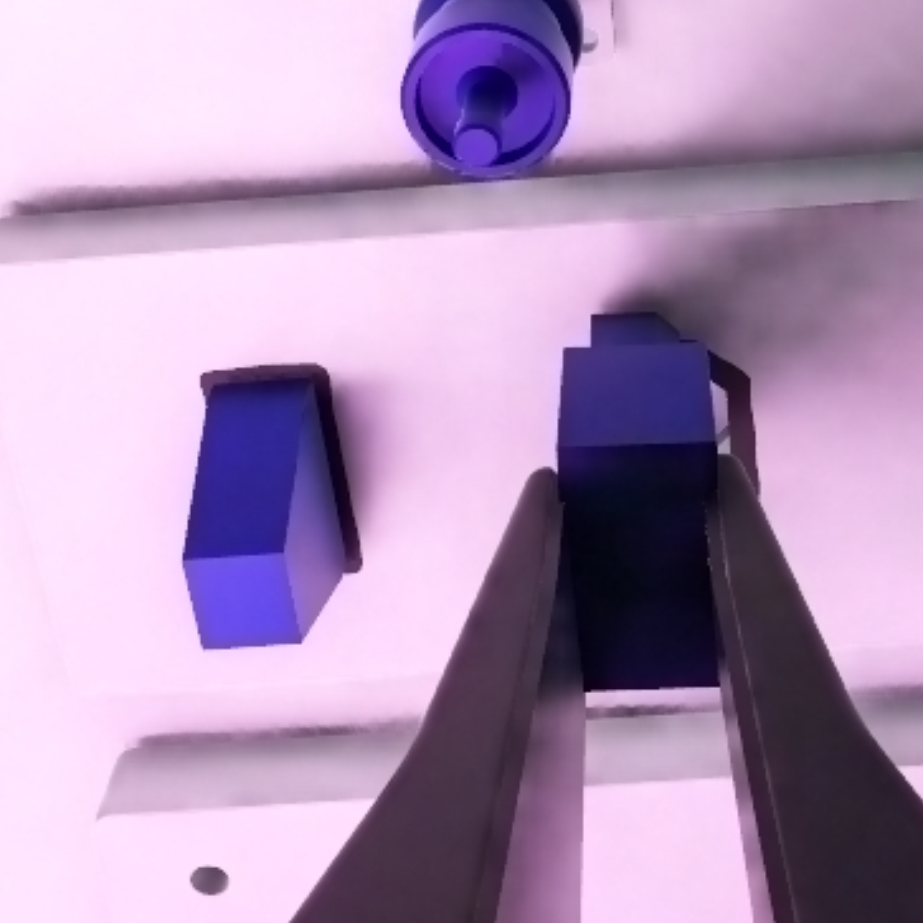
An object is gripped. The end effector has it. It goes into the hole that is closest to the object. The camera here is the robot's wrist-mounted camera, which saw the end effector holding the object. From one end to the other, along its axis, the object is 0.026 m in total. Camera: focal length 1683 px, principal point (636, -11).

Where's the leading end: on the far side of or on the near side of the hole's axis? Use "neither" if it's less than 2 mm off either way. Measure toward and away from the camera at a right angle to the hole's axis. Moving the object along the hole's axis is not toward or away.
near side
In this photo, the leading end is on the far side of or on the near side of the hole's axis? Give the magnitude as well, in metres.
near side, 0.0071 m
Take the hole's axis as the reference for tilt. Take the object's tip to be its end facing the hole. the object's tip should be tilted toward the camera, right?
yes
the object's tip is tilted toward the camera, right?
no
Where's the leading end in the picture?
(638, 396)
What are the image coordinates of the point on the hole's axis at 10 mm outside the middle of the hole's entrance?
(681, 517)
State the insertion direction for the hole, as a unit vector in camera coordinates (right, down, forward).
[0.00, -0.37, 0.93]
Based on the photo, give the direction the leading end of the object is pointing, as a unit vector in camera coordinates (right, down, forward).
[-0.01, -0.26, 0.97]
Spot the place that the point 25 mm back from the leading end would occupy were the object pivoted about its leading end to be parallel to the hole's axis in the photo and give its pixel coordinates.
(638, 591)
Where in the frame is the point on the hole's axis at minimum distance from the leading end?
(679, 461)
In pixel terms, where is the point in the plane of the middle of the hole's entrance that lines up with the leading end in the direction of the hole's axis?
(638, 382)
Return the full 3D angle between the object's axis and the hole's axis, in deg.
6.9 deg
